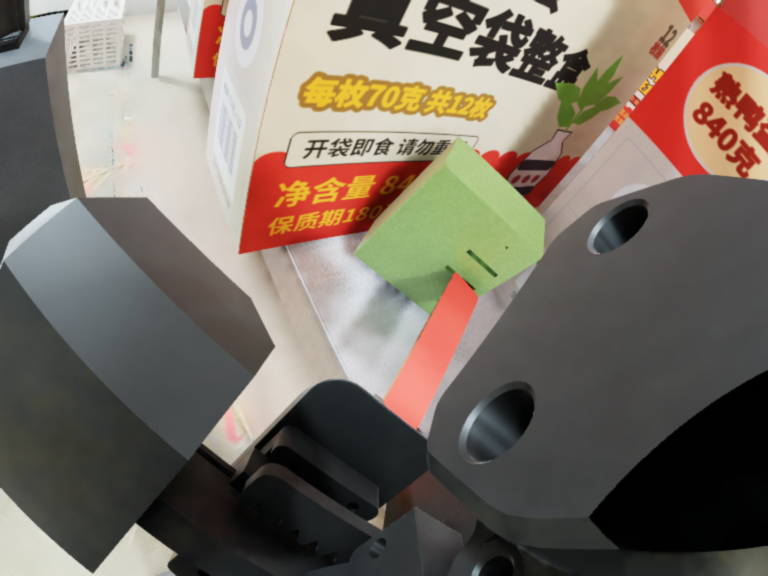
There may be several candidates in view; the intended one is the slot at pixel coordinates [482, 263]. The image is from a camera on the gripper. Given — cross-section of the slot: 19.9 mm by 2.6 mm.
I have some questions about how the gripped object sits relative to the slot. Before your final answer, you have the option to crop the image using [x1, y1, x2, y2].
[350, 210, 540, 400]
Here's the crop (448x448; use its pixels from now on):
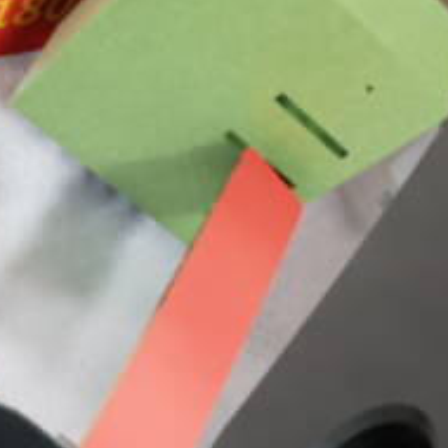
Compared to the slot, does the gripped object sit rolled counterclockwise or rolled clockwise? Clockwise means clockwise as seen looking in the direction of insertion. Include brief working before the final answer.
Across its leading end, its midline runs from (247, 145) to (301, 206)
Matched to the slot, that would run from (244, 146) to (304, 205)
So it's rolled about 5° clockwise
=> clockwise
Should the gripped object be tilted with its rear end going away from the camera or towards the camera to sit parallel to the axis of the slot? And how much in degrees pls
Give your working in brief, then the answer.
If it were straight, the gripped object would be seen about 44° from end-on
It's seen about 44° from end-on
Its rear end leans 44 - 44 = 0°
=> 0 degrees
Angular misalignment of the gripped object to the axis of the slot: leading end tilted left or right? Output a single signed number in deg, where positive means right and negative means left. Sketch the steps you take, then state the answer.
Leading end at (274, 176)
50 mm back along its center line: (186, 354)
If it were straight, that would be at (215, 366)
The difference has a component of 31.7 px left
At about 5.64 px/mm, that's 31.7 / 5.64 = 5.6 mm
Its rear end leans asin(5.6 / 50) = 6° that way, so its leading end points right
=> 6
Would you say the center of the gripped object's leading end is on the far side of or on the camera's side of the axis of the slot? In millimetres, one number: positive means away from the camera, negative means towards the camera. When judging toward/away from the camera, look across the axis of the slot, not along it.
12.8
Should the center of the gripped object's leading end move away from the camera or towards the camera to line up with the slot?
towards
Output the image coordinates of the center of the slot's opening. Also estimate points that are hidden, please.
(312, 126)
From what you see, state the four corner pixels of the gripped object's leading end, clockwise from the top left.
(244, 146), (249, 143), (304, 205), (298, 207)
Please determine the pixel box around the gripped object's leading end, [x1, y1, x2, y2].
[244, 143, 304, 207]
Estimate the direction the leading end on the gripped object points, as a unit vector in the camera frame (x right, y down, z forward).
[0.45, -0.63, 0.63]
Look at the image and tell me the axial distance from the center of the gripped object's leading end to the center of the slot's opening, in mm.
3.9 mm
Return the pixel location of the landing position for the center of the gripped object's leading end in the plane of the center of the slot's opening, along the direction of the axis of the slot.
(278, 164)
